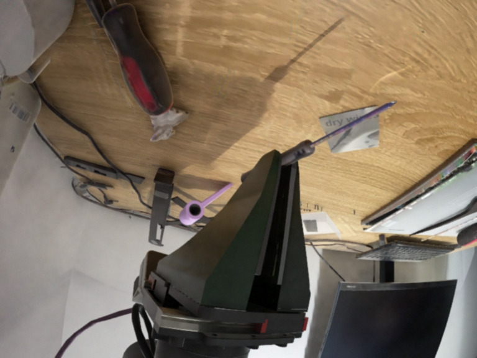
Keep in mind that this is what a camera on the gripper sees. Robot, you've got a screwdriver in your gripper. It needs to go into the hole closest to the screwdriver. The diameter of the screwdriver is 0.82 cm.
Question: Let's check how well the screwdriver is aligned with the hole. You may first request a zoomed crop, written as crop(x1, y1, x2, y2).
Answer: crop(170, 160, 270, 260)
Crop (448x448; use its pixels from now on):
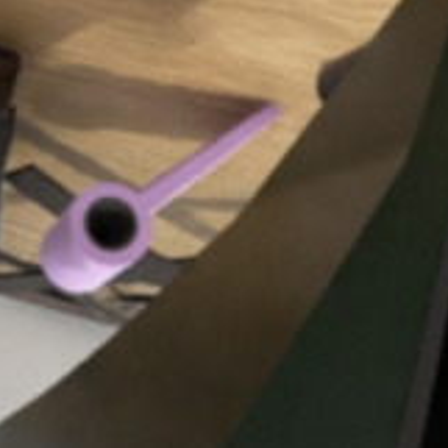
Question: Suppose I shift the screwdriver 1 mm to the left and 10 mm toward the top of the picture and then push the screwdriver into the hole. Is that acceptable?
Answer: No. Swing the screwdriver's back end 8° to the left and 2° toward the top of the picture, pivoting on its leading end. Then make that move, and guide it straight in.
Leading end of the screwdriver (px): [336, 89]
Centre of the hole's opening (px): [111, 224]
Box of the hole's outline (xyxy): [88, 201, 133, 246]
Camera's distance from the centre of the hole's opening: 27.3 cm
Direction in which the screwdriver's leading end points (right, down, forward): [-0.53, 0.28, 0.80]
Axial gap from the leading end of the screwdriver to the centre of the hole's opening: 127 mm
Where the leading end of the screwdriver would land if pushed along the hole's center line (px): [114, 261]
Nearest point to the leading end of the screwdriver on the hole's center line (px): [327, 28]
